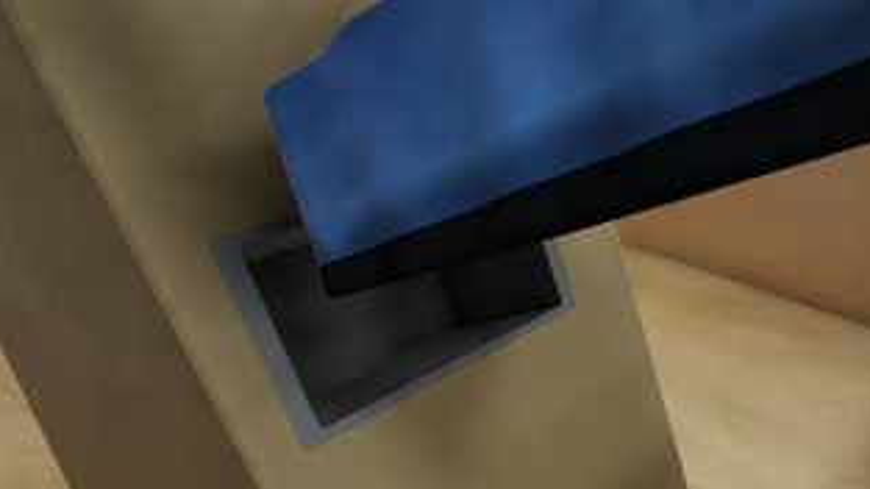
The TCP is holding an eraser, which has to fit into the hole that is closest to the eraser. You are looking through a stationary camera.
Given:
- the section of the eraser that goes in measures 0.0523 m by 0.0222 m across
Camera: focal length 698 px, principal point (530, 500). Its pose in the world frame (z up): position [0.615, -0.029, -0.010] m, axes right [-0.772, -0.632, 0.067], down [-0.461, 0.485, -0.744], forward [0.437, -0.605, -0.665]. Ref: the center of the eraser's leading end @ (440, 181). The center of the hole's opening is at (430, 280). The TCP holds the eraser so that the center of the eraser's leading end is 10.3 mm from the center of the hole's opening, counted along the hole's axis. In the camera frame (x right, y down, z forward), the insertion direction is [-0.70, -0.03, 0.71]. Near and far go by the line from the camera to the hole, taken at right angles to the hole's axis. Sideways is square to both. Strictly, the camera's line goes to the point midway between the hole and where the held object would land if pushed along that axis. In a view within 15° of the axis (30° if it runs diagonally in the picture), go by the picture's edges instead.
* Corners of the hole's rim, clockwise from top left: (234, 245), (518, 161), (563, 304), (321, 430)
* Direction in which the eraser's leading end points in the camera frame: [-0.72, -0.04, 0.70]
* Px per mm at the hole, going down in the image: 6.8
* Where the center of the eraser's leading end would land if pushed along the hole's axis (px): (398, 202)
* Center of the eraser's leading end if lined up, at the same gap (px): (473, 267)
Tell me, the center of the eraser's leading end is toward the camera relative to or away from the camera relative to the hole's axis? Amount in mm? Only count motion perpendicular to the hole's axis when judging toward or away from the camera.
Toward, 0.1 mm
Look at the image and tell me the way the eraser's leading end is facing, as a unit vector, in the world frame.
[0.88, 0.01, -0.48]
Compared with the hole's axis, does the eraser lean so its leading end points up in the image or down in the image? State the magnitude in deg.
Up, 1°
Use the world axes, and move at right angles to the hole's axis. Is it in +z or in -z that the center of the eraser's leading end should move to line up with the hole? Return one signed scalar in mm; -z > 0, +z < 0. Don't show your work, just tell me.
10.5
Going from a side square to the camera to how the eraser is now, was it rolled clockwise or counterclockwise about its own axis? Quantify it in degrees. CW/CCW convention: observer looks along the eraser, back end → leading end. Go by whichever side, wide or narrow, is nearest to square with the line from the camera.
Clockwise, 10°
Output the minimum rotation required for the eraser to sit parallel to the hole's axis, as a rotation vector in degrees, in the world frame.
[0, 1, -1]
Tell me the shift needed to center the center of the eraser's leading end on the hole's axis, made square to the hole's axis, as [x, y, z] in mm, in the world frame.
[-6.0, -0.4, -10.5]
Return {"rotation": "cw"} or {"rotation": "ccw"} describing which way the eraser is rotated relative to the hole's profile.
{"rotation": "cw"}
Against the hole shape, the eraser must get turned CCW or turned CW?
CCW
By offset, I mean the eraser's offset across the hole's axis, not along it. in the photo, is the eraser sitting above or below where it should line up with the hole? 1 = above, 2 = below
1
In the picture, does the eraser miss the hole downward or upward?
It misses upward in the picture.
